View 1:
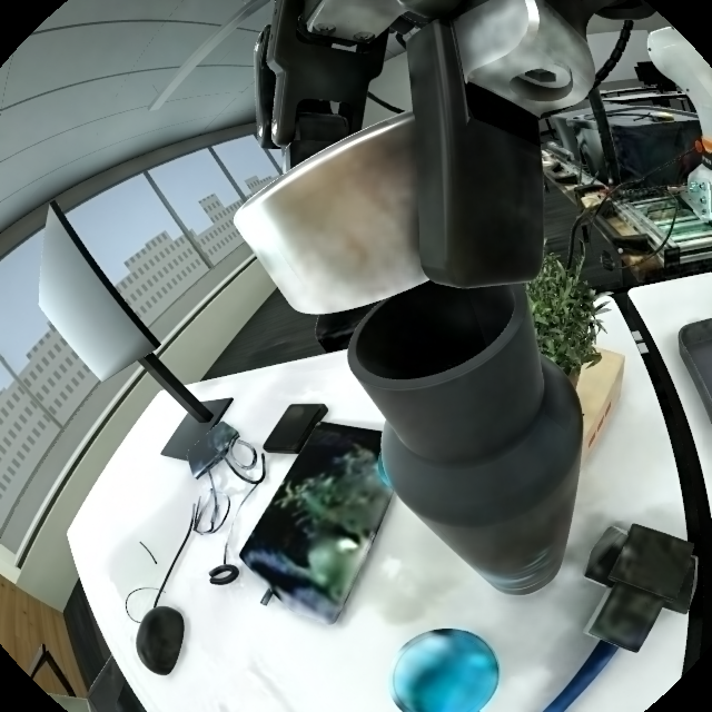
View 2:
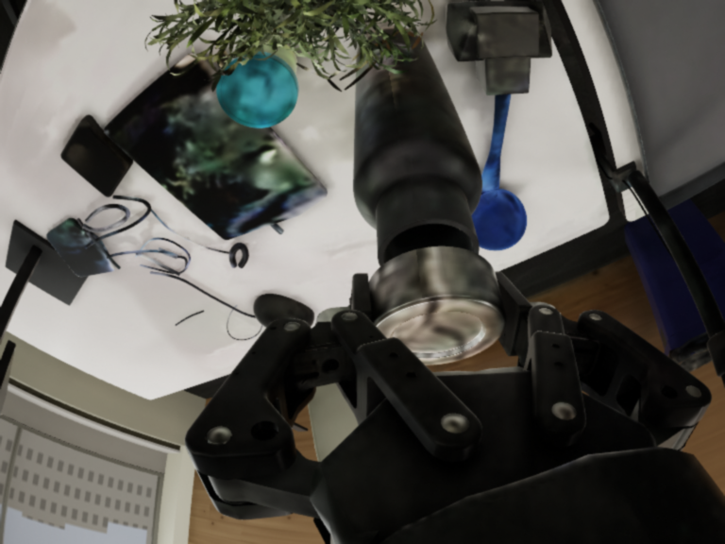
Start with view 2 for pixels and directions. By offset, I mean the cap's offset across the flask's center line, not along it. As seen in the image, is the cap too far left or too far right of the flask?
Too far left
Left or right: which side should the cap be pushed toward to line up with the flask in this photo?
right
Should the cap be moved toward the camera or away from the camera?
away from the camera
